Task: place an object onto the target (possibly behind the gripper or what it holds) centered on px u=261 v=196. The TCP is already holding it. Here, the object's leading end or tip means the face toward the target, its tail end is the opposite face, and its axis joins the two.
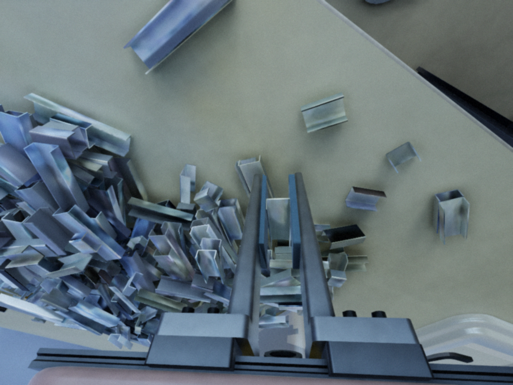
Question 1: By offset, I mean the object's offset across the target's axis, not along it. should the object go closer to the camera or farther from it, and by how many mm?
closer to the camera, 8.7 mm

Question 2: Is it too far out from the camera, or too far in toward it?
Too far out from the camera, 8.7 mm.

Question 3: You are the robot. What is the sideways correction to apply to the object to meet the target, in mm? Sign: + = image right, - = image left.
-11.4 mm

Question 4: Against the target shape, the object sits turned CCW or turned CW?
CW

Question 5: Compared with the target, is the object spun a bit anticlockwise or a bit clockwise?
clockwise

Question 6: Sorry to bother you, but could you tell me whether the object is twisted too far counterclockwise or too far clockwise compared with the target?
Clockwise

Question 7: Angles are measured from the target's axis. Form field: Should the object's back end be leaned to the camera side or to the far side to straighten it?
The back end should be leaned 15.2° to the camera side.

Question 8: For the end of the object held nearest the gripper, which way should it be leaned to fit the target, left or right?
left

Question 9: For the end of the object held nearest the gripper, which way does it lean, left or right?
right
